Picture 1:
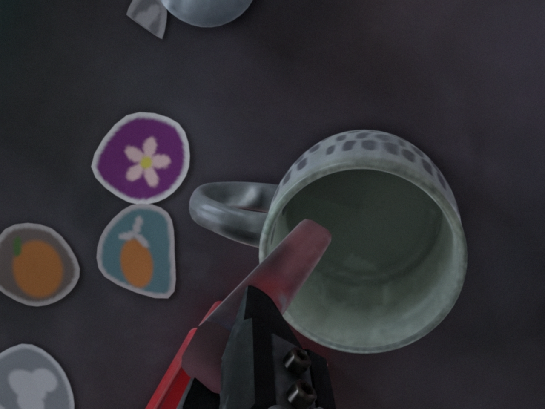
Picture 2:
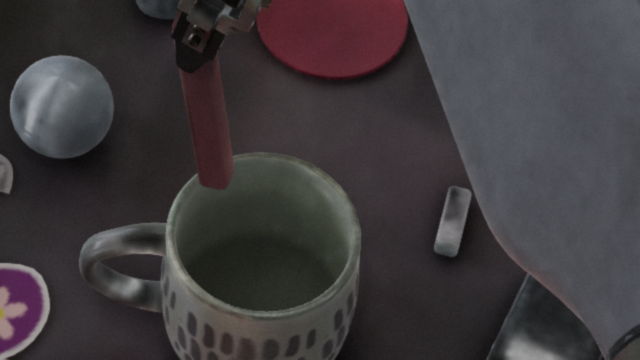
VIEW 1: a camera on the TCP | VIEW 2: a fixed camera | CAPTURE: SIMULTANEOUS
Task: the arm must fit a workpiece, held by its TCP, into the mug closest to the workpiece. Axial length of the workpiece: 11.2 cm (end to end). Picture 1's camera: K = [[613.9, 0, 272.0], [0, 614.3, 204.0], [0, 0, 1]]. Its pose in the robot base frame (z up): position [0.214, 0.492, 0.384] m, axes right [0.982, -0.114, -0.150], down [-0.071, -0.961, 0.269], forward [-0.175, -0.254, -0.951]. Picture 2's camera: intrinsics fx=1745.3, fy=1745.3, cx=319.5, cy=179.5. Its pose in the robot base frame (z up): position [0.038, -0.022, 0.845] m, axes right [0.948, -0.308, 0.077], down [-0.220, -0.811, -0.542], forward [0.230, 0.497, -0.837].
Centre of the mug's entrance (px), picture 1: (360, 261)
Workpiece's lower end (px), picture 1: (309, 241)
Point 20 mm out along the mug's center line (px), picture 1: (359, 278)
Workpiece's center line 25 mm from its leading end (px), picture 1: (296, 257)
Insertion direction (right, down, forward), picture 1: [0.15, -0.27, 0.95]
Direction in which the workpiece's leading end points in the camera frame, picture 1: [0.26, -0.19, 0.95]
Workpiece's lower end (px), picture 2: (216, 174)
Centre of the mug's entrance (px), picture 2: (264, 232)
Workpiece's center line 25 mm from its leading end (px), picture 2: (211, 143)
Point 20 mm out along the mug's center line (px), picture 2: (266, 210)
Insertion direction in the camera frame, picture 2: [-0.08, 0.54, 0.84]
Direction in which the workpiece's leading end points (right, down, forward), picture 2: [0.05, 0.58, 0.81]
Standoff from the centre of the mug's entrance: 28.5 mm
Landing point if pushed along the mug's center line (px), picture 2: (215, 206)
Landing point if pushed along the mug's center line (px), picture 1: (315, 220)
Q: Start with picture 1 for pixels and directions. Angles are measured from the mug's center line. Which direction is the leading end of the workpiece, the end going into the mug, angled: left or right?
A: right
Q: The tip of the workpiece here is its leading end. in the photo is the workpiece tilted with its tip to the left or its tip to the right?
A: right
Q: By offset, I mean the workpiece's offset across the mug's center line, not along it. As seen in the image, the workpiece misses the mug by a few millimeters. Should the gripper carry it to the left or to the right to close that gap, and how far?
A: To the right, 23.0 mm
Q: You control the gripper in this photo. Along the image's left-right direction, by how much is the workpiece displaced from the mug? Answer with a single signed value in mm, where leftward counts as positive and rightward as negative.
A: +23.0 mm
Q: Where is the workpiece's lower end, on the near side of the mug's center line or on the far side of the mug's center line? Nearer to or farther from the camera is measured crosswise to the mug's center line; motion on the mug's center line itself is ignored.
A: Near side
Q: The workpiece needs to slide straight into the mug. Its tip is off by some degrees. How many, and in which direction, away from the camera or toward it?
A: 3 degrees, away from the camera.
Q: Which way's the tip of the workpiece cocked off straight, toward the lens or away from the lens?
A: Away
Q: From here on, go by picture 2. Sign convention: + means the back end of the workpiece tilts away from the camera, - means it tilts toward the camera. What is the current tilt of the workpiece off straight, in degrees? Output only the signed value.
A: +2
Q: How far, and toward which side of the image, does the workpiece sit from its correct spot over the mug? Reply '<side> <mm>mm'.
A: left 24.8mm
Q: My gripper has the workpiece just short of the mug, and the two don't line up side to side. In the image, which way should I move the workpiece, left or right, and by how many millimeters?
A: Right, 24.8 mm
